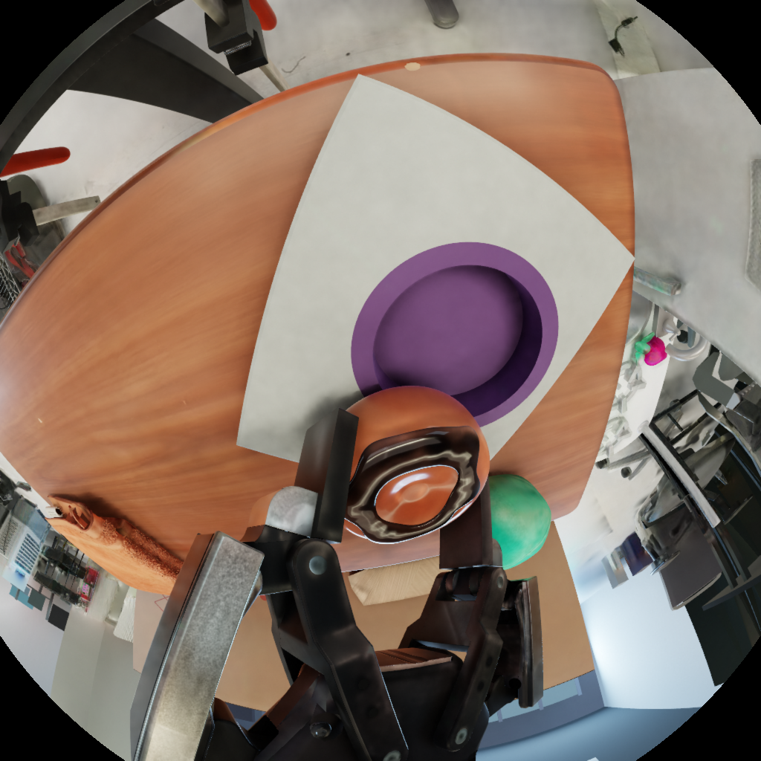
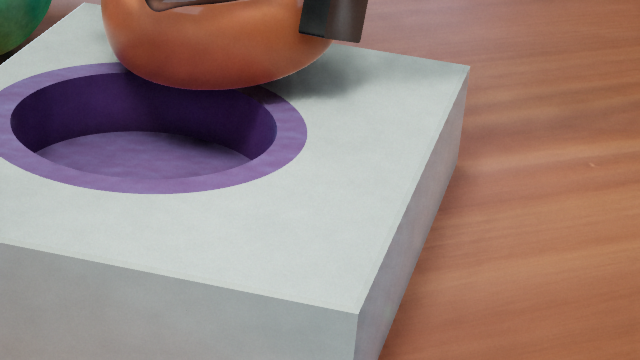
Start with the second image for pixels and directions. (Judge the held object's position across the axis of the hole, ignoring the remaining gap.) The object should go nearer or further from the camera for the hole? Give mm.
Nearer, 39 mm.
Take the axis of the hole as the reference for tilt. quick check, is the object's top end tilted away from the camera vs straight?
no
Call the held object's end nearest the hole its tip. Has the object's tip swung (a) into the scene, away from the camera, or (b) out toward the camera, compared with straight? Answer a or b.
a
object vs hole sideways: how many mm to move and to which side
19 mm, left
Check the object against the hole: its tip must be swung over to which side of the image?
Left
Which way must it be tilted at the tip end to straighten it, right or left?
left
